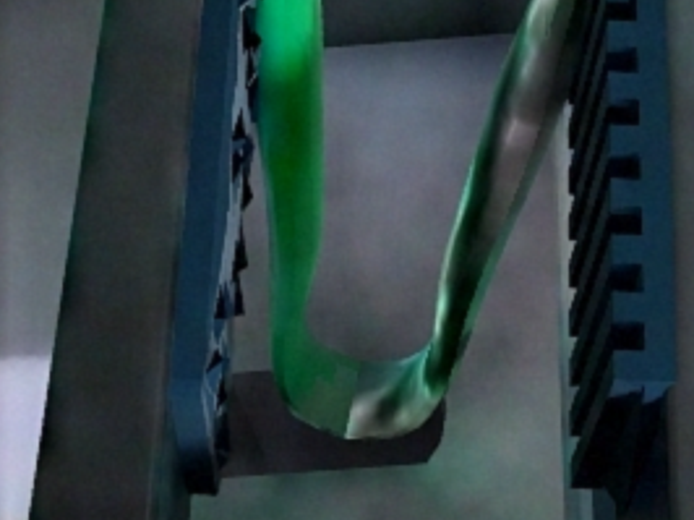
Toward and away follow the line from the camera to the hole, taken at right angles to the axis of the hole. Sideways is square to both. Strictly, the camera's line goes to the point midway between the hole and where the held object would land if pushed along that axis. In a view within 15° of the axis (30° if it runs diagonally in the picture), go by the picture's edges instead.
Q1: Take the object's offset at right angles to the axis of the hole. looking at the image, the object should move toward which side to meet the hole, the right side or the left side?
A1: the left side
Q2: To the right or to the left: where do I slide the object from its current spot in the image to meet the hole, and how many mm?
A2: To the left, 3 mm
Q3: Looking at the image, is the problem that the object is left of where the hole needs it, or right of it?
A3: It's right of it.
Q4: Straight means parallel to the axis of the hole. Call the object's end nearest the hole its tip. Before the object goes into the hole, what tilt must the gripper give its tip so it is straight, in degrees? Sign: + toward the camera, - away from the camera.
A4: +6°
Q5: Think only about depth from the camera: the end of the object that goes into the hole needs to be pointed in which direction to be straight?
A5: Toward the camera
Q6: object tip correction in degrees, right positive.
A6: 13
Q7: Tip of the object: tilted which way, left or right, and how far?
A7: 13° to the left
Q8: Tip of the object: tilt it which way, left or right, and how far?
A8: 13° to the right
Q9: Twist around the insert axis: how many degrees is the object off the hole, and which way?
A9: 8°, clockwise
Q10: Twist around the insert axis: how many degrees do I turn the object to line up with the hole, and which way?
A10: 8°, counterclockwise
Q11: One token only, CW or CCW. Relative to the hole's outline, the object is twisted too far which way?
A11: CW
